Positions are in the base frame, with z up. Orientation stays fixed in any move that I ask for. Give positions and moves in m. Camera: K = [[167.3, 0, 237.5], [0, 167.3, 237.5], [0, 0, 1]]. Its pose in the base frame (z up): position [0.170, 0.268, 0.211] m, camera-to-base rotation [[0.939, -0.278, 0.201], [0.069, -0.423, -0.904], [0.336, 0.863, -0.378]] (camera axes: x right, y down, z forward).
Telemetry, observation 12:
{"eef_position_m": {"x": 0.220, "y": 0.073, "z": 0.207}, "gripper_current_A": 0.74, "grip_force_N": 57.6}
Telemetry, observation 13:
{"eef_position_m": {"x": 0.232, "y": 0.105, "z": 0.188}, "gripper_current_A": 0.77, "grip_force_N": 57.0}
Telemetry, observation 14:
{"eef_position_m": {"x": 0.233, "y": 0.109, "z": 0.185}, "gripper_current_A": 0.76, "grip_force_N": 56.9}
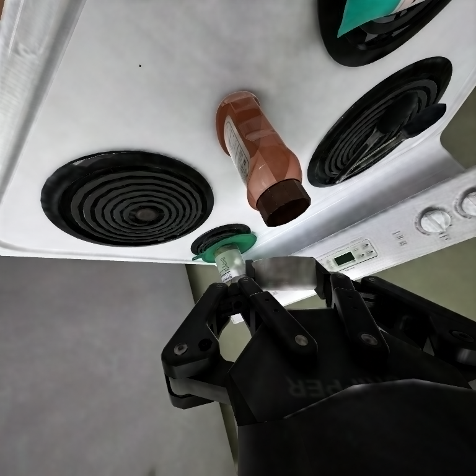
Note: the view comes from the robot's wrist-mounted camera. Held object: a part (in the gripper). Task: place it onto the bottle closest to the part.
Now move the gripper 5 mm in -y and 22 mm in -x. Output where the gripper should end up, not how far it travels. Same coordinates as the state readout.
{"x": 0.211, "y": 0.104, "z": 0.185}
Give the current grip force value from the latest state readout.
56.9 N
